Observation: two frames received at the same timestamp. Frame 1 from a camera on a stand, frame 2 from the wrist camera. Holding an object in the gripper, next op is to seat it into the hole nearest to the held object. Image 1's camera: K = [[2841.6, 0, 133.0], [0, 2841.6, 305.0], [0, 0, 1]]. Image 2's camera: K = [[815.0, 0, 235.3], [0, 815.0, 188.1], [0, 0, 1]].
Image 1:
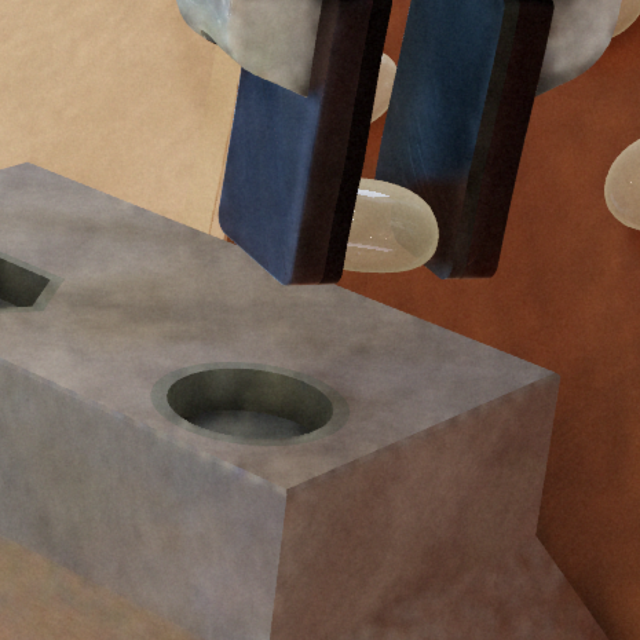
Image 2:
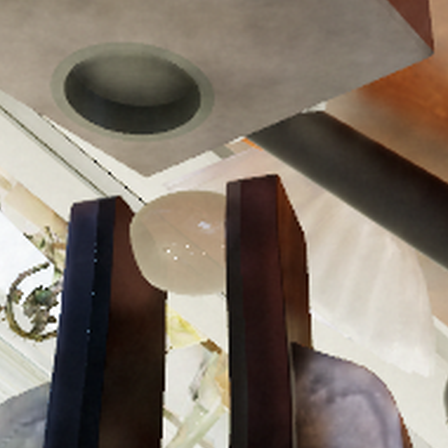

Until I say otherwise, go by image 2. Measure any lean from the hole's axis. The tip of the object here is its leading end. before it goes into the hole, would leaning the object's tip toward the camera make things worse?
no

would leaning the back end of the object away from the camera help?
yes

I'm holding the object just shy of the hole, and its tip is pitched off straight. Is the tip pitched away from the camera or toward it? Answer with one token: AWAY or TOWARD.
AWAY

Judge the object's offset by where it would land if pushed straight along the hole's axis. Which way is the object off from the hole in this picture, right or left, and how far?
Right, 11.4 mm

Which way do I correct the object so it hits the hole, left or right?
left
